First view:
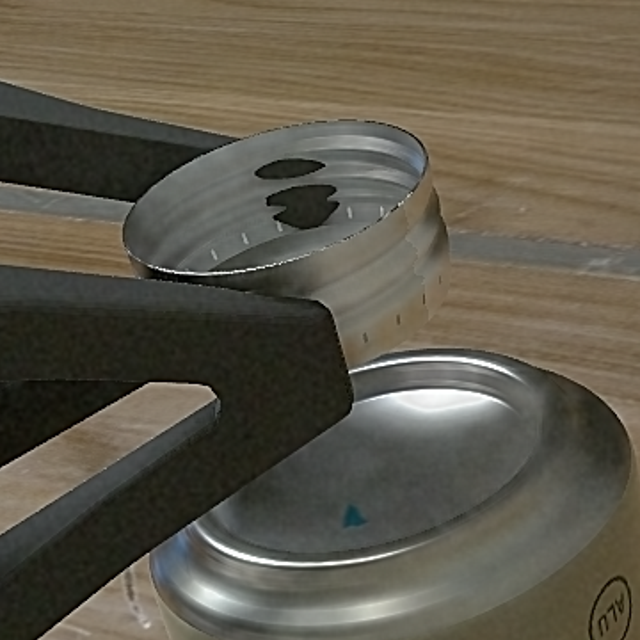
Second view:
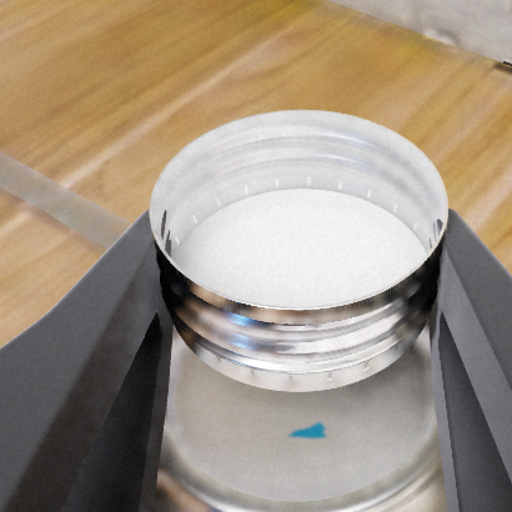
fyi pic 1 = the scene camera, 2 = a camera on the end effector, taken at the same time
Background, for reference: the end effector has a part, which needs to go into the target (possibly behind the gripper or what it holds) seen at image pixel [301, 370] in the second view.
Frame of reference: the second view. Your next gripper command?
Shift the part 3 mm away from the viewer. Then push it straight in.
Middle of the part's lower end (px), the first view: [309, 311]
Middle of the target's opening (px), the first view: [372, 447]
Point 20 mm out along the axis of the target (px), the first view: [334, 316]
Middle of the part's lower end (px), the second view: [301, 287]
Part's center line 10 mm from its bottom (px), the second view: [300, 236]
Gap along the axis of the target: 22 mm
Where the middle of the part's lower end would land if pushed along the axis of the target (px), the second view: [306, 384]
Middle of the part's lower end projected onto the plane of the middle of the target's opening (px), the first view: [352, 455]
